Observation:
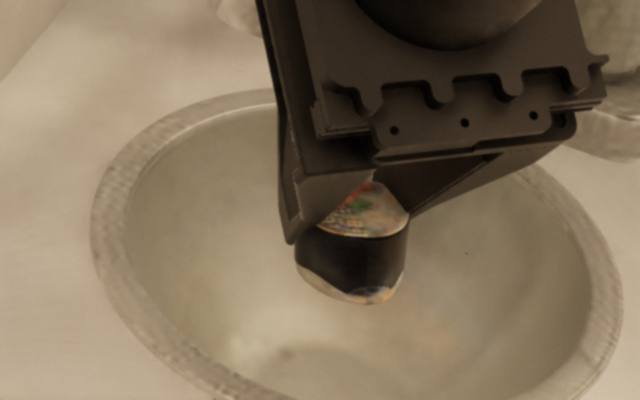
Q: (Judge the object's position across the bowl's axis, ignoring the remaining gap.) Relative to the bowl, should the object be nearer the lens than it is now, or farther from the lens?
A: Farther
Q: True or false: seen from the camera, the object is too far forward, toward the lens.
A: True
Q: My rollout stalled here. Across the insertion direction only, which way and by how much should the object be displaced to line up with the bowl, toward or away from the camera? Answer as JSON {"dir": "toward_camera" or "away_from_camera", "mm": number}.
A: {"dir": "away_from_camera", "mm": 15.8}
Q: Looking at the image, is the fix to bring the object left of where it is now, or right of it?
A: The fix is to bring it right.
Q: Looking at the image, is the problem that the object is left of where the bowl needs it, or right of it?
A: It's left of it.
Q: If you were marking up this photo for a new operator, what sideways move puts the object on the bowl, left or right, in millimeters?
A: Right, 0.9 mm
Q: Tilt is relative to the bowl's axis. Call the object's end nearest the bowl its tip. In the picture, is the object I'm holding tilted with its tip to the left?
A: No
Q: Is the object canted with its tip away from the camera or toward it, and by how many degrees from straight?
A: Tip toward the camera, 6°
